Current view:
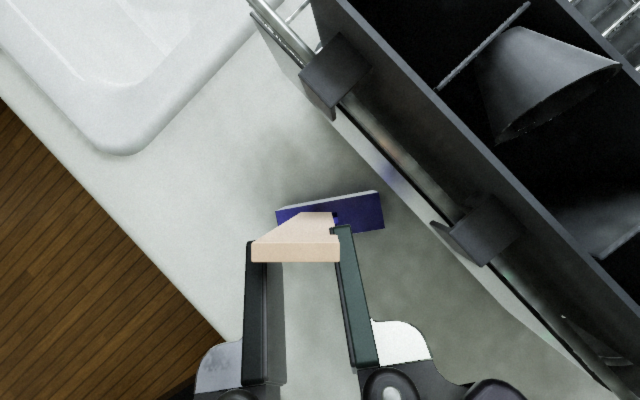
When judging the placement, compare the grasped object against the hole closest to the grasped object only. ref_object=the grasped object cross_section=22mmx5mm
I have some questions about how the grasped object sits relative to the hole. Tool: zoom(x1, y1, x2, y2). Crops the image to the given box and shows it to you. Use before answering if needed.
zoom(260, 160, 360, 260)
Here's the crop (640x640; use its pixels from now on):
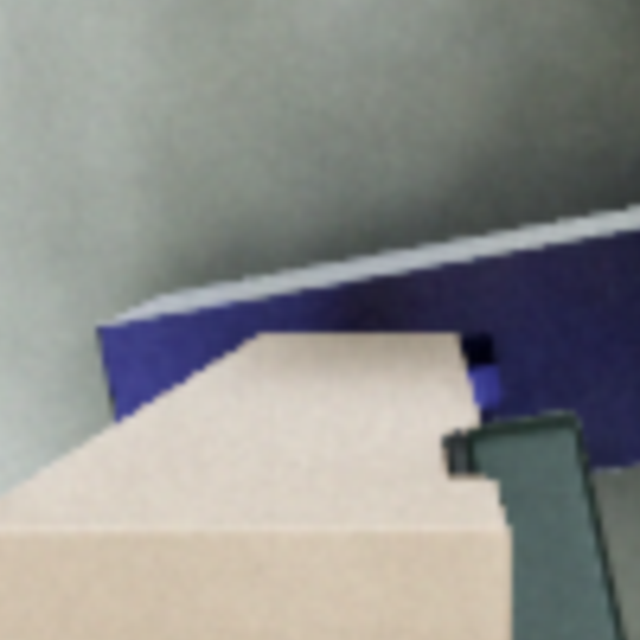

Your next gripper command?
Swing the grasped object's rear end 3 degrees left and 3 degrees toward the bottom of the picture, pivoting on its leading end. Turn it 10 degrees counterclockwise, as seen from its rear end. Move the grasped object 2.8 mm right and 4.8 mm toward the bottom of the picture. Then slide it straight in.
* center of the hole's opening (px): [389, 387]
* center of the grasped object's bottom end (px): [358, 355]
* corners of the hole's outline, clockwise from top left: [275, 370], [490, 332], [503, 403], [289, 441]
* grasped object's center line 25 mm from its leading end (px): [348, 372]
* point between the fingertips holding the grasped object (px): [281, 559]
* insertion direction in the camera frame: [0.08, -0.07, 0.99]
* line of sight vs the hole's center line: 10 degrees
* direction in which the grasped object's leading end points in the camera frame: [0.02, -0.01, 1.00]

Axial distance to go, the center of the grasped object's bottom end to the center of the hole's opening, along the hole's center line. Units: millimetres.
Unclear from nearly end-on: roughly 0 to 17 mm. A side view would settle it.
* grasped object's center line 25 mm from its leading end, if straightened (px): [333, 387]
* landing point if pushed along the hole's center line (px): [365, 346]
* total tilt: 5 degrees
